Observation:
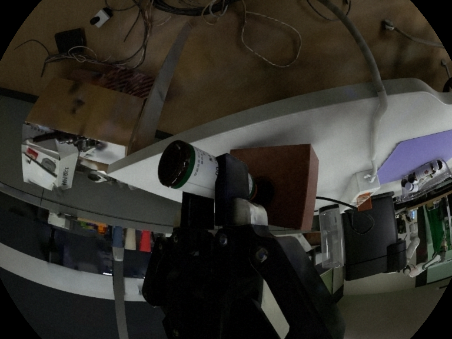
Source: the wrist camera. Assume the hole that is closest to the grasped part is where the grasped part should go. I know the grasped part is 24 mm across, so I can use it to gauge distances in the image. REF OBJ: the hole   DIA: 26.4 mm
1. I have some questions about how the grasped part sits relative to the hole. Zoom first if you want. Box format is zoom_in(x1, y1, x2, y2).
zoom_in(170, 130, 340, 300)
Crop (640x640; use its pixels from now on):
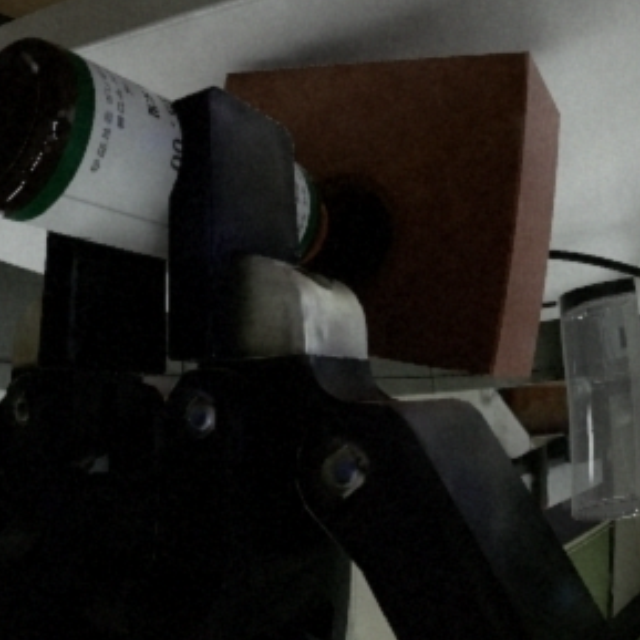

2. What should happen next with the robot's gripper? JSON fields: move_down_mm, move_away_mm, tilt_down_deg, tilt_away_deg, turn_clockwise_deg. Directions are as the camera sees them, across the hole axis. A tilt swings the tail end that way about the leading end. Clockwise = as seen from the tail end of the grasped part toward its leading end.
{"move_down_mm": -2.2, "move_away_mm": 4.8, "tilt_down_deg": -2, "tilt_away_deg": 1, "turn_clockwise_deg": 0}
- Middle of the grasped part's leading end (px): (294, 227)
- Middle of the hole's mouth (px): (339, 236)
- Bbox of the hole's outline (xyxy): [293, 183, 390, 290]
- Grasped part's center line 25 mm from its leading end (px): (218, 200)
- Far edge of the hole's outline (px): (298, 218)
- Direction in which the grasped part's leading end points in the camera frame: [0.63, 0.28, 0.72]
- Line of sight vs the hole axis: 31°
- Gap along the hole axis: 26.1 mm
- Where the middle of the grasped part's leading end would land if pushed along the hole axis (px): (352, 251)
